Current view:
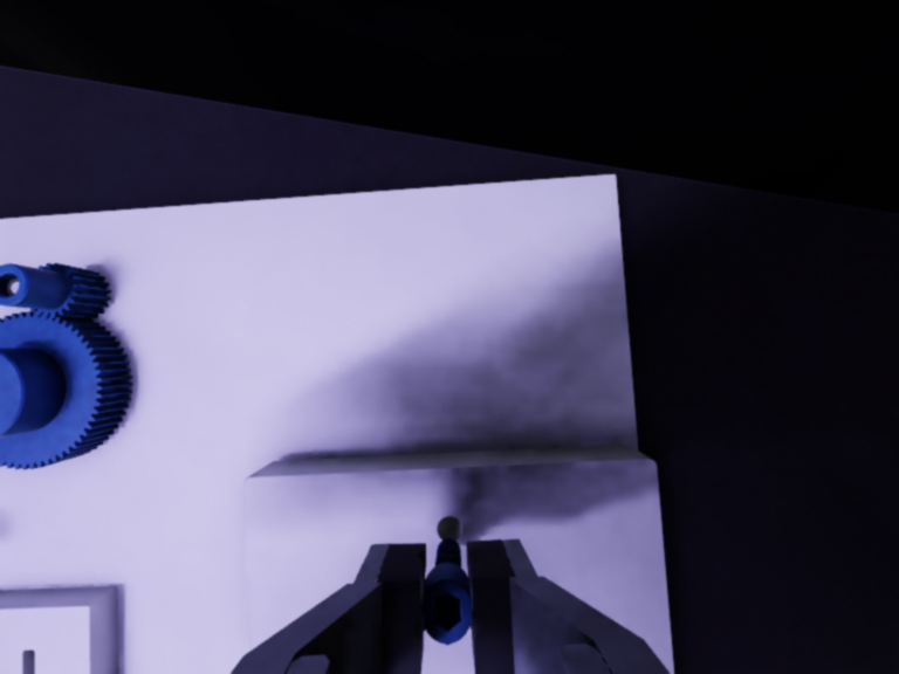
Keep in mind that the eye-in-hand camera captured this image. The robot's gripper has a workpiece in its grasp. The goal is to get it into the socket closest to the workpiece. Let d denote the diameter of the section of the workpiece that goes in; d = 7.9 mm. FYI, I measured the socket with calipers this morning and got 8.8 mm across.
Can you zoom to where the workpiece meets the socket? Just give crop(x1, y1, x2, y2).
crop(290, 420, 540, 670)
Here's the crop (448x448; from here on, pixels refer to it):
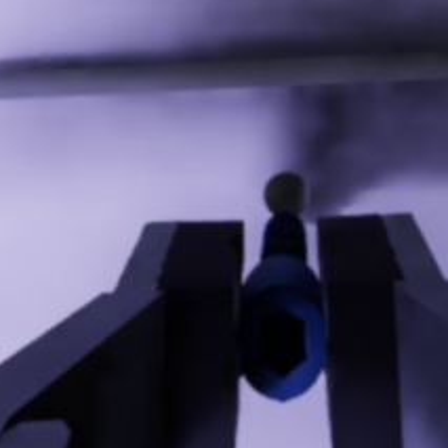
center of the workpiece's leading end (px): (284, 235)
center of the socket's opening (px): (286, 195)
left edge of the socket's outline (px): (264, 194)
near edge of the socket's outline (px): (287, 172)
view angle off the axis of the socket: 34.2 deg
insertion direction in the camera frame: [0.03, 0.03, 1.00]
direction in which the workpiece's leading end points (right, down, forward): [0.01, 0.28, 0.96]
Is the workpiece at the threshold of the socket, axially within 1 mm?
no
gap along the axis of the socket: 5.7 mm
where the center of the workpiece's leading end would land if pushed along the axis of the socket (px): (285, 212)
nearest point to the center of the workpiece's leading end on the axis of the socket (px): (285, 216)
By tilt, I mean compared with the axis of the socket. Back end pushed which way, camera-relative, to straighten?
Away from the camera.
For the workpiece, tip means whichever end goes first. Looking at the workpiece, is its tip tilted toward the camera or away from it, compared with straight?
away
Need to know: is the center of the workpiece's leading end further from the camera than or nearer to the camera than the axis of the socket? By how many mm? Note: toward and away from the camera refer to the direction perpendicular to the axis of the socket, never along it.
further, 3.4 mm
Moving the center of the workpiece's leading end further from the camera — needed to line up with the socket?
no
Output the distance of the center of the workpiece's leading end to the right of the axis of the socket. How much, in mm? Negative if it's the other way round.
-0.1
